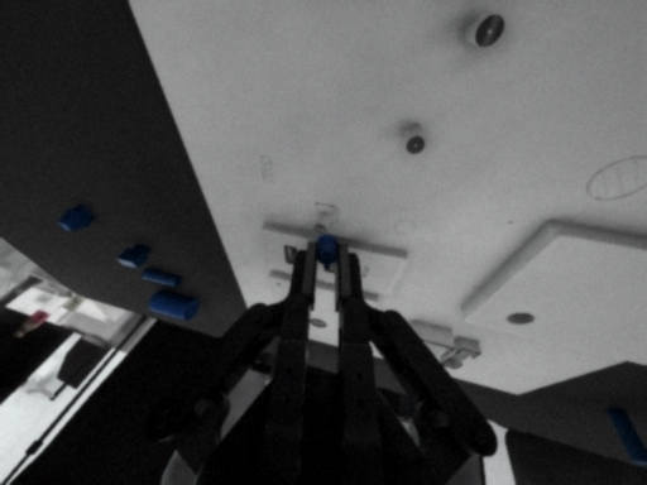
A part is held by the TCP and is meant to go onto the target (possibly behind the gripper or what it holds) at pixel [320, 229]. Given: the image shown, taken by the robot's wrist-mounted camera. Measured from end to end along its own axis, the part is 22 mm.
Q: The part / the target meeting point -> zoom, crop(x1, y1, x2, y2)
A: crop(260, 180, 390, 310)
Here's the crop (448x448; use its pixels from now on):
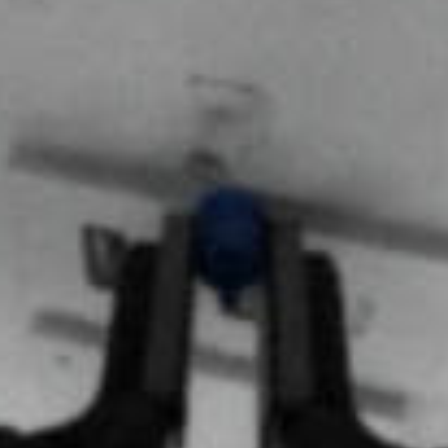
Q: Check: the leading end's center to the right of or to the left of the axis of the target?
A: right
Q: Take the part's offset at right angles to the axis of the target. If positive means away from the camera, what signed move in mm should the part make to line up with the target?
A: -3.9 mm
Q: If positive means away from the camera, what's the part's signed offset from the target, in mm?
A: +3.9 mm
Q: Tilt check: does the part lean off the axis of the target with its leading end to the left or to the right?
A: left
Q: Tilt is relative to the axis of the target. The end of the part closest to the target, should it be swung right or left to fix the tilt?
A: It should be swung right.
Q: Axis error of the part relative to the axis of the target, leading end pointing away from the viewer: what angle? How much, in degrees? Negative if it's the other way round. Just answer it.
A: -1
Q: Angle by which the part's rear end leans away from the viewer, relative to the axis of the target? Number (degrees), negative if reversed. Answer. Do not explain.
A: 1
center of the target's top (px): [205, 169]
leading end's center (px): [229, 210]
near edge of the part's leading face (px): [239, 186]
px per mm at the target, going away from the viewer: 3.7
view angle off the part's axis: 49 degrees
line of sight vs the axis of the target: 44 degrees
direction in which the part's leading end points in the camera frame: [0.04, -0.76, 0.65]
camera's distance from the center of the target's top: 15.4 cm
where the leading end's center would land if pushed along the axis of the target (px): [234, 195]
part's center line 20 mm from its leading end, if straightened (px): [205, 287]
